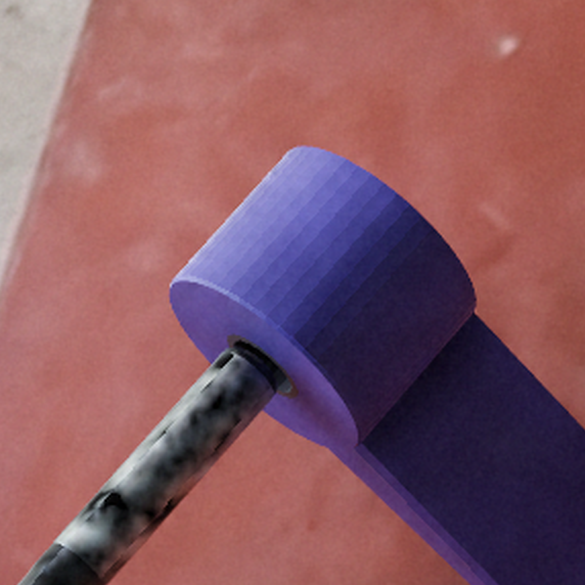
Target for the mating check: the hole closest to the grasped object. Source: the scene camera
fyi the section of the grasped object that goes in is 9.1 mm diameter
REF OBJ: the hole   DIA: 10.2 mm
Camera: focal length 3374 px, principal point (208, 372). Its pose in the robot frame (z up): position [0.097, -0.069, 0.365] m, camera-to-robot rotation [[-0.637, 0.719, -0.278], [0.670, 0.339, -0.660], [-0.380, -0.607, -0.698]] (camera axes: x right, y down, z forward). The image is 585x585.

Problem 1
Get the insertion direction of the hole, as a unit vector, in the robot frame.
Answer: [-1.00, 0.00, 0.00]
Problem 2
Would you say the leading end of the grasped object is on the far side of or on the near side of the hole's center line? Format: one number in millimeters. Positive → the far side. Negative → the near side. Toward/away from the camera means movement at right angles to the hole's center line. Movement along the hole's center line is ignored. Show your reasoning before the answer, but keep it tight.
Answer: Leading end at (256, 365), hole at (262, 366)
Gap along the axis ≈ 1.2 mm
Pushed straight in, it lands at (261, 359)
Its miss has a component of 4.3 px to the near side
Scale that way ≈ 2.11 px/mm
Offset = 4.3 / 2.11 = 2.0 mm
Answer: -2.0
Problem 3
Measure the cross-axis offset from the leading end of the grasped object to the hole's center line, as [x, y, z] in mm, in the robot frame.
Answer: [0.0, -0.8, -2.0]
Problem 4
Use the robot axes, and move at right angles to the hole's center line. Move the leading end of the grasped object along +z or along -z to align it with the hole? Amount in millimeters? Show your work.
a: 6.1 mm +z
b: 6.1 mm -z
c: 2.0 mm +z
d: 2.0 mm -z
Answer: Move right ≈ 0.7 mm, along [0.00, 0.73, -0.68]
Move to the far side ≈ 2.1 mm, along [0.00, -0.68, -0.73]
z: 0.7 × -0.68 + 2.1 × -0.73 = -2.0 mm
Answer: d
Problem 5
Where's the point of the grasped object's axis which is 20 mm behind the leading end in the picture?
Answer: (162, 471)
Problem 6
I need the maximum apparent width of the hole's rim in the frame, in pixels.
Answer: 74
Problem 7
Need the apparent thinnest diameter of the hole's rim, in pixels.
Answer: 21
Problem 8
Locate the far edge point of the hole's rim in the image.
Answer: (255, 374)
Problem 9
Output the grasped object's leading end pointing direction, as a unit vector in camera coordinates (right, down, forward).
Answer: [0.64, -0.71, 0.29]
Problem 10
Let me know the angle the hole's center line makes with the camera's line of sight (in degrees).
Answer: 73
